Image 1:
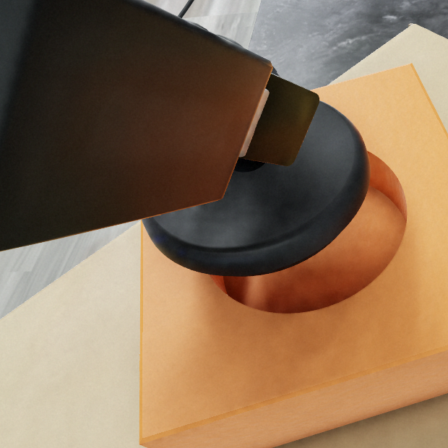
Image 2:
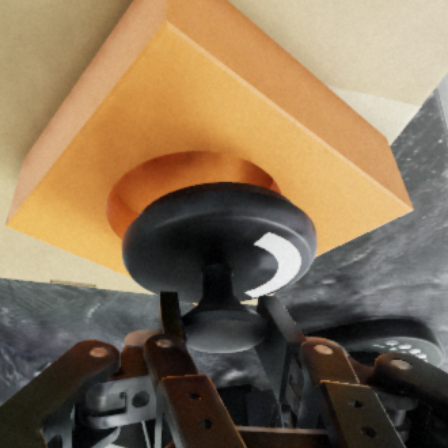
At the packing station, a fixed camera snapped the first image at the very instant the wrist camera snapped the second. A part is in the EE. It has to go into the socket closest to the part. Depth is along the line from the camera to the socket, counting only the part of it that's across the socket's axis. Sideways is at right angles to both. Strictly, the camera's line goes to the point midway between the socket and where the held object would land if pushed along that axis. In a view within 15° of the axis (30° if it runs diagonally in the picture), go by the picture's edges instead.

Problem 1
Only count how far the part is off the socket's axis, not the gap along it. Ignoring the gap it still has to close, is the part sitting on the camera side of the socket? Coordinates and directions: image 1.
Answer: No
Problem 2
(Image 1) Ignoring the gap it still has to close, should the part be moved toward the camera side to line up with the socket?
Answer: Yes
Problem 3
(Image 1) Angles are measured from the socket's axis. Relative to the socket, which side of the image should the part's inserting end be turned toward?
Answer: Right
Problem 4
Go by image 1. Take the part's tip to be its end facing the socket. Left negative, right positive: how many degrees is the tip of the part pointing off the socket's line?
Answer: -2°
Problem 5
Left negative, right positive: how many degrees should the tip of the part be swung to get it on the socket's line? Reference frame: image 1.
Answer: 2°
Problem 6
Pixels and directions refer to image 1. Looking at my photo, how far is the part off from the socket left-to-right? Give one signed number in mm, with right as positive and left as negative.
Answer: -9.4 mm
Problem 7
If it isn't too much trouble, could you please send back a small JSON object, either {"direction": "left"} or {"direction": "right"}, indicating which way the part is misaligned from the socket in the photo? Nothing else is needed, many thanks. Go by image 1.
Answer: {"direction": "left"}
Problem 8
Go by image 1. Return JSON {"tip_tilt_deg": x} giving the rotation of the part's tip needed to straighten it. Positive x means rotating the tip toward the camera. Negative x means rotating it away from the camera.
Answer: {"tip_tilt_deg": -3}
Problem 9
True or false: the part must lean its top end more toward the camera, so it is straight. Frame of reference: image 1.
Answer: True
